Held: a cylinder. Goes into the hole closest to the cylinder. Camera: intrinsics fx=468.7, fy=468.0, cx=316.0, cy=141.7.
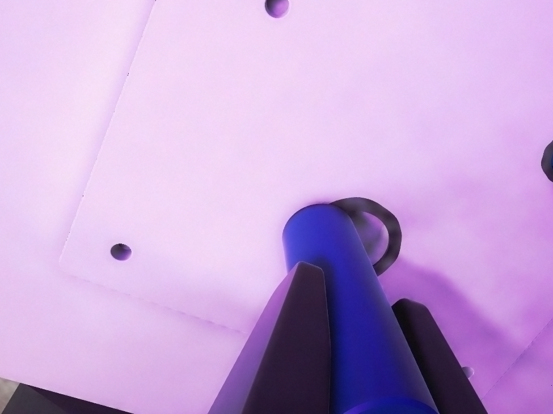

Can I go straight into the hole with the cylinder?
Not yet. Tilt the cylinder's back end 6° left and 3° to the far side, pivoting on its leading end. Shift the cylinder 0.7 cm right and 0.5 cm to the far side. Then slide it straight in.
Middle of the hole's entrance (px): (351, 243)
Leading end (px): (318, 235)
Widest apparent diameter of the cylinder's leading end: 73 px
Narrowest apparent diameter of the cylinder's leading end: 63 px
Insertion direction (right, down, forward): [-0.06, -0.39, 0.92]
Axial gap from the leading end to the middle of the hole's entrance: 0.2 cm
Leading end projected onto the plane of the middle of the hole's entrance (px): (318, 231)
